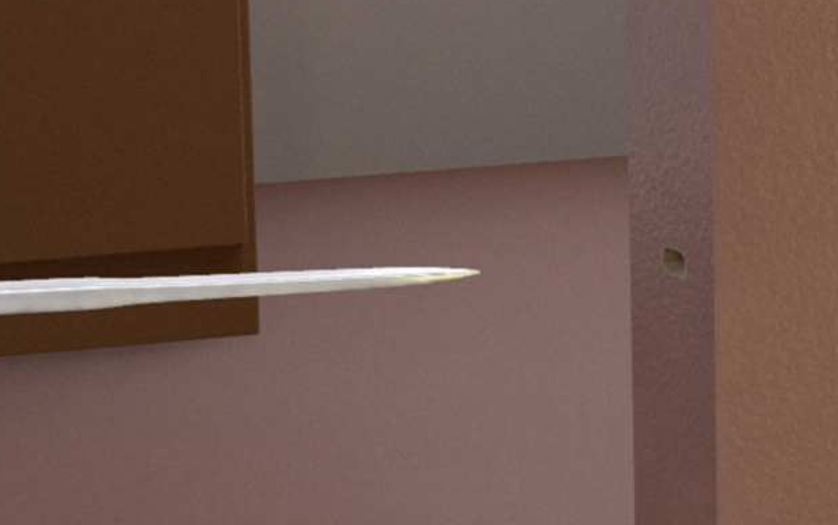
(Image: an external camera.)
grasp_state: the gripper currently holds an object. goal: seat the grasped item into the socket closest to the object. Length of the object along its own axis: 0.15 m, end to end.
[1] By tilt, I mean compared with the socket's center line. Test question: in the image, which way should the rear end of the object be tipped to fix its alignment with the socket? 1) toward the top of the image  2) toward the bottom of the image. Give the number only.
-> 2
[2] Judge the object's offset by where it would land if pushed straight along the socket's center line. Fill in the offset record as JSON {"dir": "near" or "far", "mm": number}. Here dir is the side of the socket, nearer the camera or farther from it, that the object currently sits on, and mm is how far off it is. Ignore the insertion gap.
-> {"dir": "far", "mm": 2.3}
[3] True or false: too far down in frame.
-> False
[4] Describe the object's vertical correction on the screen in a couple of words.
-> Move it down
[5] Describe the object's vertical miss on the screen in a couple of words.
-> Too far up
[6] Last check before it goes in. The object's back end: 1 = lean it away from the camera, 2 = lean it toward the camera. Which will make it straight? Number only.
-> 1
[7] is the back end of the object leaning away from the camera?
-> no
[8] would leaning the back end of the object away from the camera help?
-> yes
